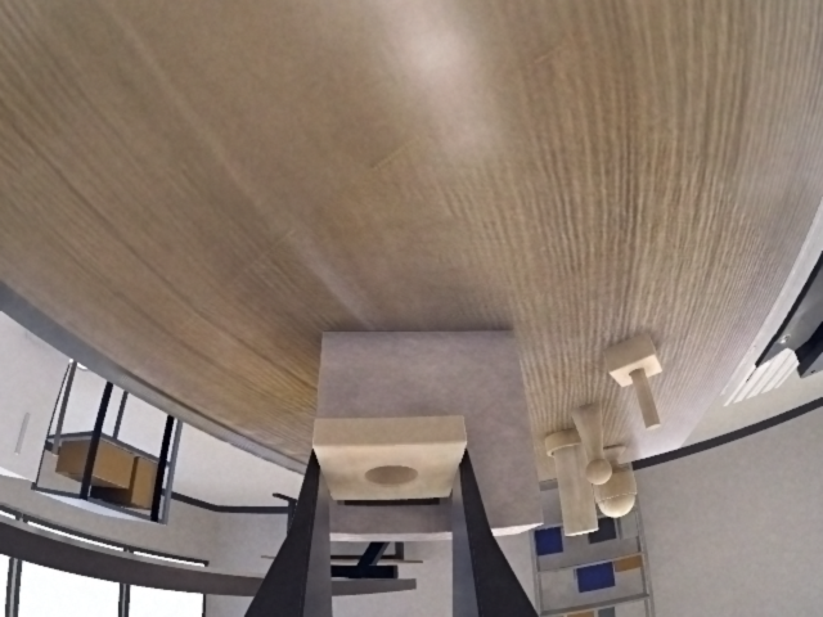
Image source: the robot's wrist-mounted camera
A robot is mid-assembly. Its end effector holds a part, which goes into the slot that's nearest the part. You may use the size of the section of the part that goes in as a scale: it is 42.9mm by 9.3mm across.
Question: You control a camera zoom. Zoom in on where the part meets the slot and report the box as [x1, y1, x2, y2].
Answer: [320, 370, 540, 590]
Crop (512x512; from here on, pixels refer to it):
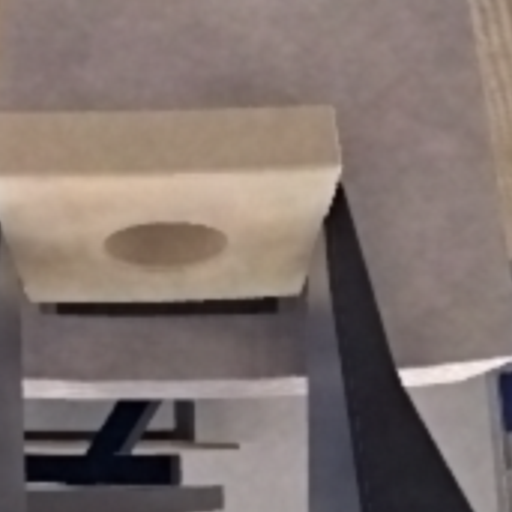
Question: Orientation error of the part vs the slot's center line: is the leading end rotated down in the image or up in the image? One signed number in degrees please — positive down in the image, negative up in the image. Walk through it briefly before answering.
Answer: Leading end at (164, 275)
30 mm back along its center line: (164, 196)
If it were straight, that would be at (163, 230)
The difference has a component of 35.0 px up in the image
At about 7.27 px/mm, that's 35.0 / 7.27 = 4.8 mm
Its tail end leans asin(4.8 / 30) = 9° that way, so its leading end points down in the image
So: 9
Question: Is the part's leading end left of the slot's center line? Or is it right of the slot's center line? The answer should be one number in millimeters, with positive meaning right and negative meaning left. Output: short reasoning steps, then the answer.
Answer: Leading end at (164, 275), slot at (167, 288)
Gap along the axis ≈ 13.5 mm
Pushed straight in, it lands at (164, 291)
Its miss has a component of 3.0 px left
Scale that way ≈ 5.9 px/mm
Offset = 3.0 / 5.9 = 0.5 mm
So: -0.5
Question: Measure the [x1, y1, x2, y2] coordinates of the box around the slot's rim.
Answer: [39, 257, 296, 315]
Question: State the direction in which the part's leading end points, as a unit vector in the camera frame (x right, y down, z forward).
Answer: [-0.04, 0.71, 0.71]
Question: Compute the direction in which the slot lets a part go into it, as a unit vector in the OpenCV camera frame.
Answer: [-0.04, 0.58, 0.81]
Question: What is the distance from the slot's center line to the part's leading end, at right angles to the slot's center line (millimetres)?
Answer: 0.7 mm
